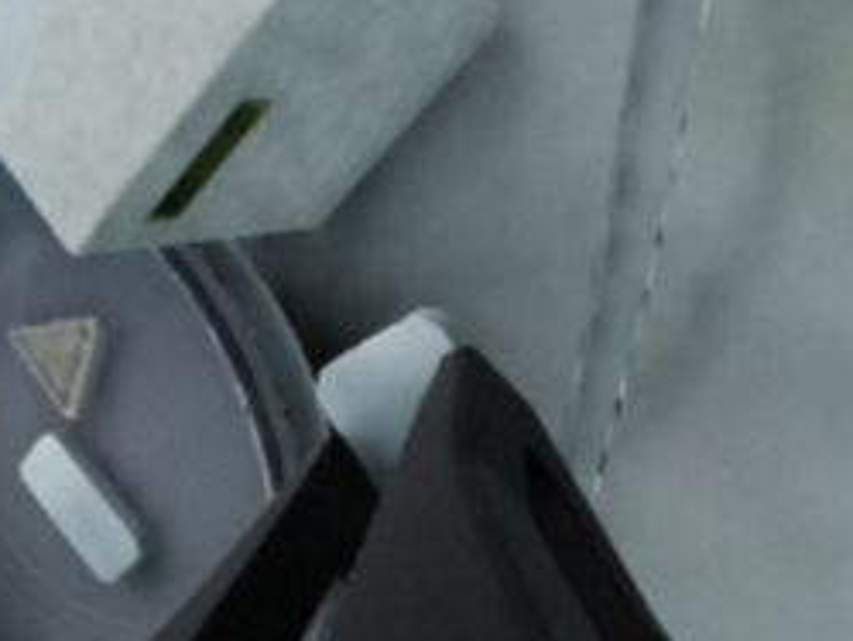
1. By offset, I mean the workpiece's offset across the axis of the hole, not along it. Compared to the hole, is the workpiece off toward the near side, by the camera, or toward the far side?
Toward the near side, 4.7 mm.
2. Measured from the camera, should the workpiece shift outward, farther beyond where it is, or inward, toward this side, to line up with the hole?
Outward
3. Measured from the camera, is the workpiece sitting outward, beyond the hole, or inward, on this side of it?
Inward
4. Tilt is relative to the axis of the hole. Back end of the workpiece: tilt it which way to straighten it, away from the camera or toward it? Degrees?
Toward the camera, 10.7°
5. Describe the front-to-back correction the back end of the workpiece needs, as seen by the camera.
Leaning toward the camera
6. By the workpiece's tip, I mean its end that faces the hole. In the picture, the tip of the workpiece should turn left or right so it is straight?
left
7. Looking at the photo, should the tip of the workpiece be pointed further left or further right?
It should be pointed further left.
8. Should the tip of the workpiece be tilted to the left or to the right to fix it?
The tip should be tilted to the left.
